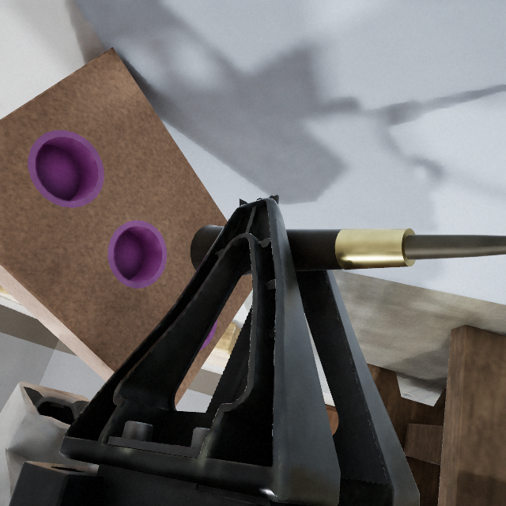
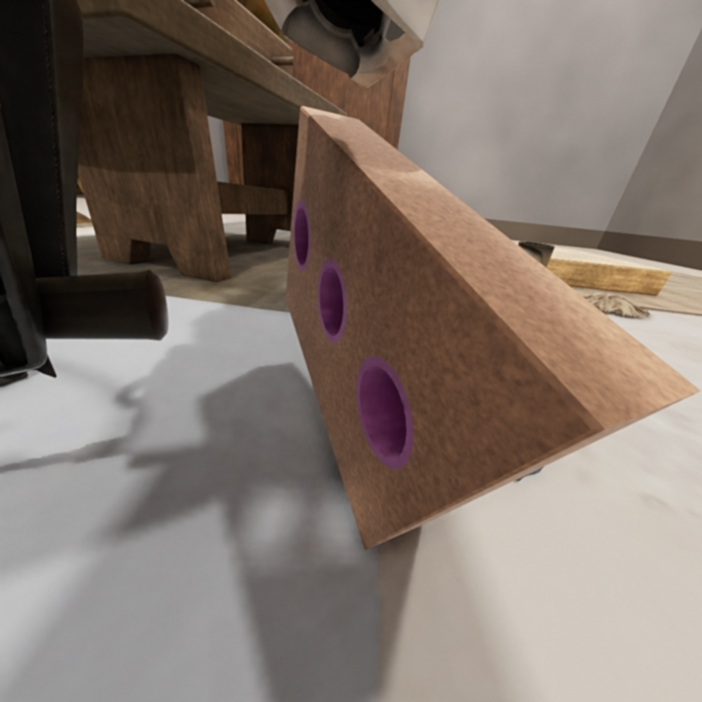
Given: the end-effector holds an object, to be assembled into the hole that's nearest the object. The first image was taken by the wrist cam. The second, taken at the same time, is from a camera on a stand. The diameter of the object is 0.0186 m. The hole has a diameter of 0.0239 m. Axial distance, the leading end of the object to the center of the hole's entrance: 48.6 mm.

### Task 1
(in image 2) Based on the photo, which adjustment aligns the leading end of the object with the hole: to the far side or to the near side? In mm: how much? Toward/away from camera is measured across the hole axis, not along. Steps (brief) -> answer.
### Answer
Image 2: leading end at [164, 305], hole at [330, 301]
Image 1: leading end at [207, 252], hole at [139, 254]
Let g be the gap along the axis, d the offset away from image 2's camera, and s the offset downward in image 2
s ≈ -1.0 mm
In image 2 it looks 44.3 mm out along the axis: 0.94 g + 0.34 d = 44.3
In image 1 it looks 22.8 mm out along the axis: 0.55 g + 0.83 d + 0.12 s = 22.8
Solving: g = 48.8 mm, d = -4.8 mm
Answer: 4.8 mm to the far side
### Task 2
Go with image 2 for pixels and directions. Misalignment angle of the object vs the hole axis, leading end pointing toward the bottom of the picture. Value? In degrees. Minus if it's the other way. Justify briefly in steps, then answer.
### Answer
Leading end at [164, 305]
20 mm back along its center line: [66, 308]
If it were straight, that would be at [67, 309]
The difference has a component of 1.1 px toward the top of the picture
At about 4.31 px/mm, that's 1.1 / 4.31 = 0.3 mm
Its rear end leans asin(0.3 / 20) = 1° that way, so its leading end points toward the bottom of the picture
Answer: 1
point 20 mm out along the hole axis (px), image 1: [167, 252]
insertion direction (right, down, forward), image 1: [-0.74, 0.03, 0.67]
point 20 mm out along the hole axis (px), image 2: [272, 304]
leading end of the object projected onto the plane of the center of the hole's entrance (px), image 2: [334, 298]
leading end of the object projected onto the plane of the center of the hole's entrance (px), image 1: [129, 255]
